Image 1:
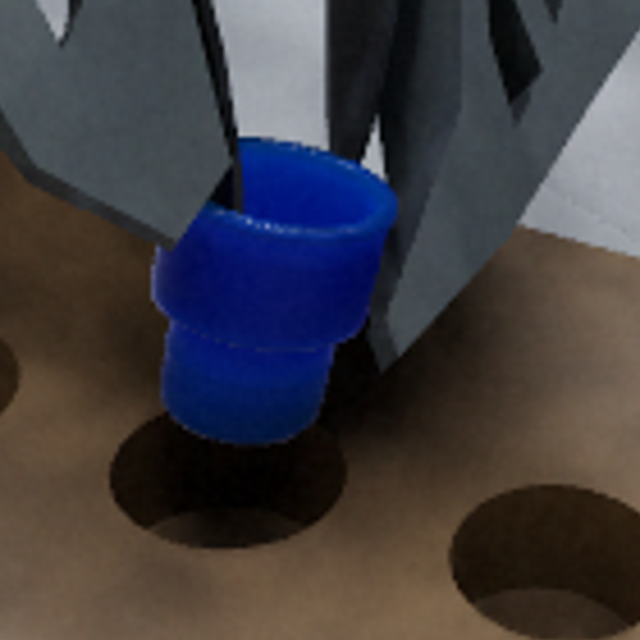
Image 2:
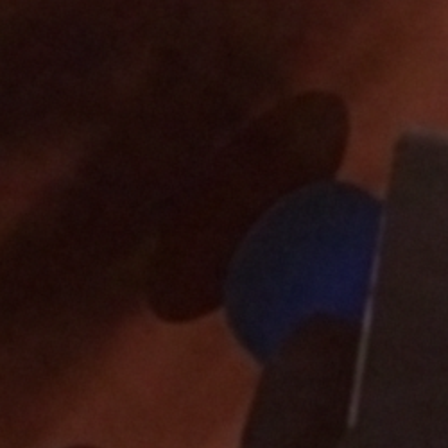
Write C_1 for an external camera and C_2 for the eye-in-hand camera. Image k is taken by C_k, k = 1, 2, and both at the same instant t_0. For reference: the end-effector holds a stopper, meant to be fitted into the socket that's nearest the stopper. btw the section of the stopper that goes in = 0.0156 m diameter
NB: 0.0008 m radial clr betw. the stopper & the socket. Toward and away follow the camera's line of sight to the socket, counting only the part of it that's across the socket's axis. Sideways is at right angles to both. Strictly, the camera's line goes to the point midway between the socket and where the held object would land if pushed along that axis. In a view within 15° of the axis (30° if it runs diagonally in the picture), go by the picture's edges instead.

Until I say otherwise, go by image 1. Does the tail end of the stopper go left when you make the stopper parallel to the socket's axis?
yes

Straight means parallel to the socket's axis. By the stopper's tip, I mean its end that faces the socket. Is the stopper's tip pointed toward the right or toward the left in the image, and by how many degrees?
Toward the left, 7°

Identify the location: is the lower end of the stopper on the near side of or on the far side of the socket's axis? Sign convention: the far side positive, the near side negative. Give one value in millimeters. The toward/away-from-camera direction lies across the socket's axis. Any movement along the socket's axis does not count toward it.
1.7

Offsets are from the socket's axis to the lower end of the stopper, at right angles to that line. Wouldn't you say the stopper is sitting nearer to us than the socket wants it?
No

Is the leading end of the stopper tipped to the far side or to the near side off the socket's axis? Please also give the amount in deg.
9° to the near side
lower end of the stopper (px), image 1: (238, 411)
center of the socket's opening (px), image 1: (230, 471)
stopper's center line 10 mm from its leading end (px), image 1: (261, 298)
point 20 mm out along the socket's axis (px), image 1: (241, 262)
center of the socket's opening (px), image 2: (251, 209)
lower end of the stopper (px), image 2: (291, 257)
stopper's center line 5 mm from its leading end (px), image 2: (348, 303)
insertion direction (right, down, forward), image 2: [-0.71, -0.57, 0.41]
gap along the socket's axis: 4.6 mm
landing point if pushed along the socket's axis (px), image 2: (235, 210)
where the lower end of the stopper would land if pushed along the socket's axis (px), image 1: (236, 456)

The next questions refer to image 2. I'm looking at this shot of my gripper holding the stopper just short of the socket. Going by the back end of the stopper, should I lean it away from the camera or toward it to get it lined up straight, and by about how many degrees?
Away from the camera, 11°

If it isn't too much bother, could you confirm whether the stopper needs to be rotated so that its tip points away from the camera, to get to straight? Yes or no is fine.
No
